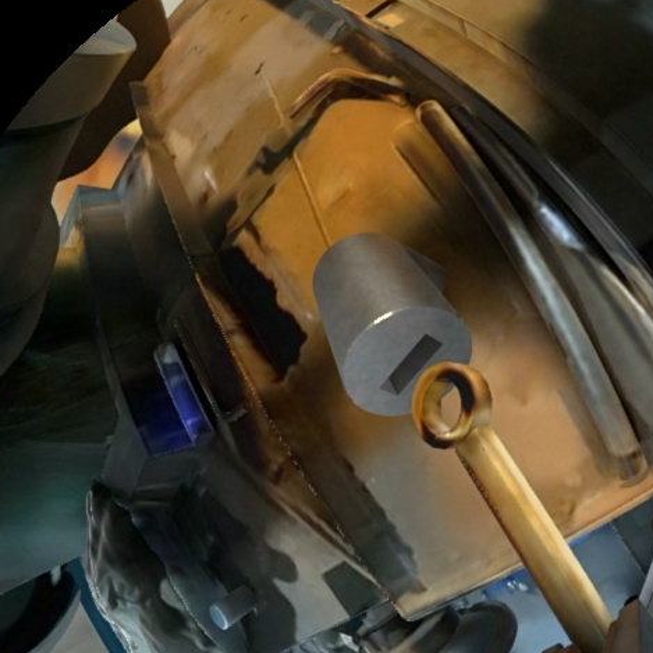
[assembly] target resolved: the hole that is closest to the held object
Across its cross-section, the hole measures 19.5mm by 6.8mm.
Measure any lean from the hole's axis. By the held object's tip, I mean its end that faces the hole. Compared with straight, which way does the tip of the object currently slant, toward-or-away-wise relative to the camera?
Toward the camera
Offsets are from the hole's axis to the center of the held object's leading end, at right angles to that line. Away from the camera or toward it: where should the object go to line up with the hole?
Away from it
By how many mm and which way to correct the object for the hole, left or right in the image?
3.1 mm left
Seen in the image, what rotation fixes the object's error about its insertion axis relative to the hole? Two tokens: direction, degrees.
clockwise 12
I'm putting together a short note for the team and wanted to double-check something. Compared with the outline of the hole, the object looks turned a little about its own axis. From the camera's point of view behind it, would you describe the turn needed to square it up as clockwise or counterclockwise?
Clockwise
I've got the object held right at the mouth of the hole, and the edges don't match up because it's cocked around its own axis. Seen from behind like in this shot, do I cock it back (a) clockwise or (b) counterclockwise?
a
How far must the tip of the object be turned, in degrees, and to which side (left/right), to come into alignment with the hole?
2 degrees, right
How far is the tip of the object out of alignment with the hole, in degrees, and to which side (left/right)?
2 degrees, left
